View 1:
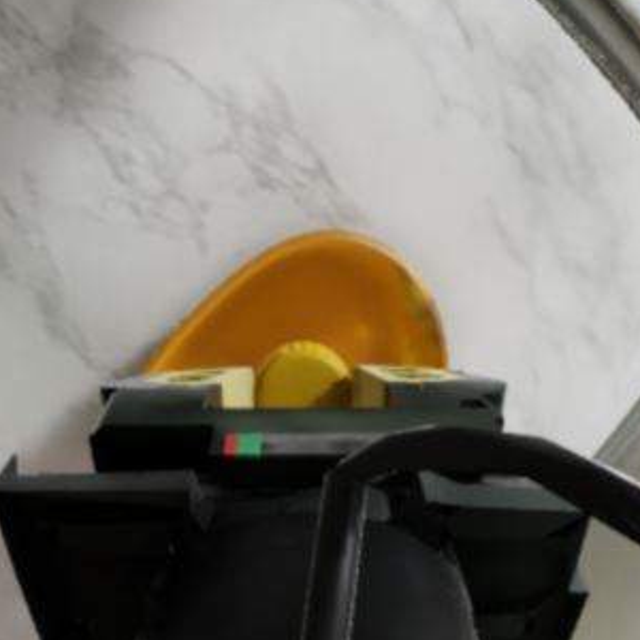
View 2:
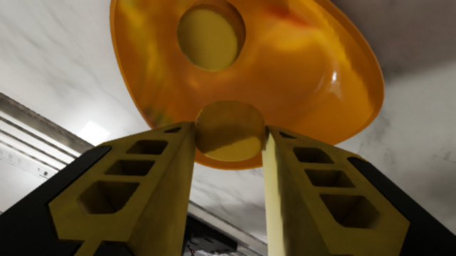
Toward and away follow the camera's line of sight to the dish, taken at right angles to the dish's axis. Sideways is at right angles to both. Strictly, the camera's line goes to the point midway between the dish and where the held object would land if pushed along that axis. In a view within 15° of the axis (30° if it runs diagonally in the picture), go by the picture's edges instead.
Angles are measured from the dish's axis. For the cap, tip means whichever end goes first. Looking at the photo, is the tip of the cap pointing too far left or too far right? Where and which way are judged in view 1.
It's pointing too far right.
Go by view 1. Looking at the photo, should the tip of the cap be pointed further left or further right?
It should be pointed further left.
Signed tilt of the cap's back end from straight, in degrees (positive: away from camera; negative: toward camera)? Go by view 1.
-12°
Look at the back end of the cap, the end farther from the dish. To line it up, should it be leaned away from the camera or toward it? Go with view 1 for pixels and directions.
Away
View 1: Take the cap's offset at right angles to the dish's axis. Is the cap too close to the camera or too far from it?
Too close
